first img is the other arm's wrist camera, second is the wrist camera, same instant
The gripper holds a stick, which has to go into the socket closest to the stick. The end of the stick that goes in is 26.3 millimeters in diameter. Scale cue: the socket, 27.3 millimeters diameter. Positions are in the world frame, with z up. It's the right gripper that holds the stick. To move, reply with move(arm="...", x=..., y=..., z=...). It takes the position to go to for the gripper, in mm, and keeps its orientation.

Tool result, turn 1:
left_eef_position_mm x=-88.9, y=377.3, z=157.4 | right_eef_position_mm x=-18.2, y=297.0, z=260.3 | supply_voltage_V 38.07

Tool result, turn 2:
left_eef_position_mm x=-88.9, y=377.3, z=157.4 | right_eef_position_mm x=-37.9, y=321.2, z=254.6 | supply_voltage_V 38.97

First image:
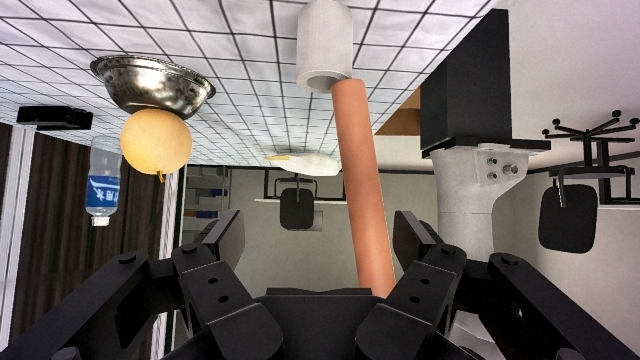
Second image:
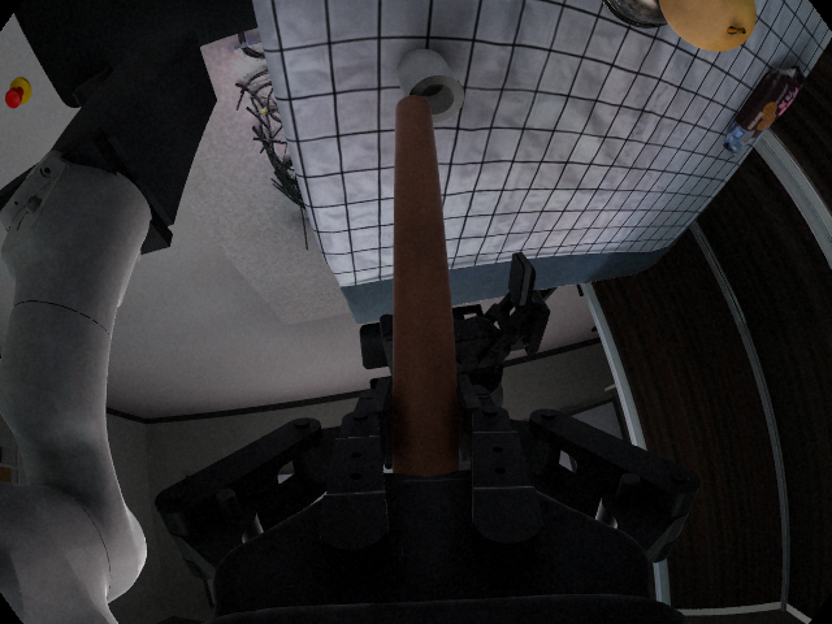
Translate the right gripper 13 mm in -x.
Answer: move(arm="right", x=-50.9, y=321.2, z=254.6)
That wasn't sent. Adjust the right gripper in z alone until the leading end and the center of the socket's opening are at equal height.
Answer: move(arm="right", x=-37.9, y=321.2, z=251.9)
